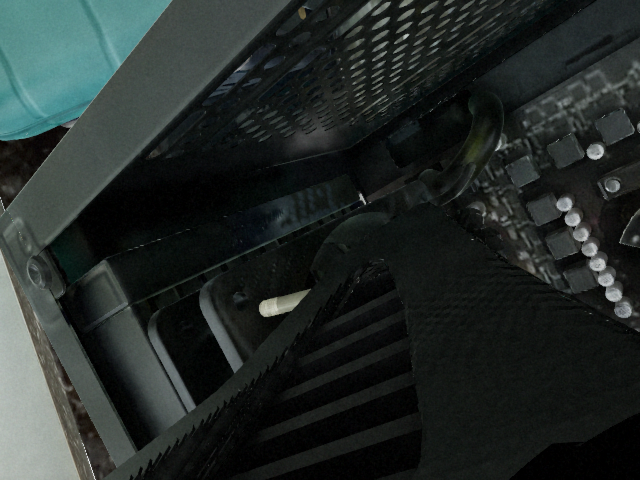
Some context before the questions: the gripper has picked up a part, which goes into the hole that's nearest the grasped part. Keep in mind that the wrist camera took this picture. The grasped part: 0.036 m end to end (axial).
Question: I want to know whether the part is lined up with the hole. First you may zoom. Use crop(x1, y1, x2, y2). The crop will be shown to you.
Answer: crop(210, 240, 320, 350)
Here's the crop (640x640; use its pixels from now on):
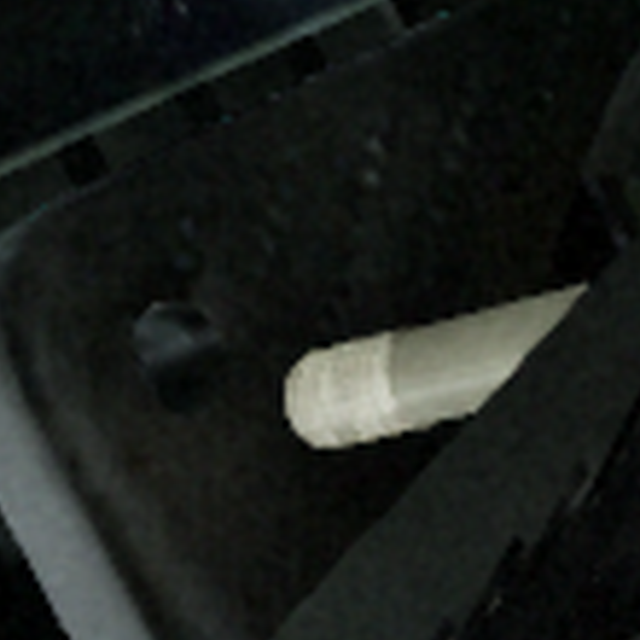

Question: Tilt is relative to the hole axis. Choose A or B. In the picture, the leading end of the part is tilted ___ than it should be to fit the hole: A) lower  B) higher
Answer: B

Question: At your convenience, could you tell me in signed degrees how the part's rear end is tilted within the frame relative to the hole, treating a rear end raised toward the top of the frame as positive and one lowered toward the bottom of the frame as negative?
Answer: -6°

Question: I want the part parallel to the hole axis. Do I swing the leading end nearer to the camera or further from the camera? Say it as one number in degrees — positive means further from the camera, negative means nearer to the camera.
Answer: -13

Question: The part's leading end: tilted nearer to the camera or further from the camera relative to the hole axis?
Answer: further

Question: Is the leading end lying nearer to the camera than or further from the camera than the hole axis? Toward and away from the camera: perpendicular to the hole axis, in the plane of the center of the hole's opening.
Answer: further
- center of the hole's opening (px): (180, 358)
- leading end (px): (319, 400)
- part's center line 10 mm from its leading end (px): (478, 361)
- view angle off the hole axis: 43 degrees
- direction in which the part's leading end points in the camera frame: [-0.61, 0.23, 0.75]
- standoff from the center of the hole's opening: 2.8 mm
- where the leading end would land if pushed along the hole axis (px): (270, 425)
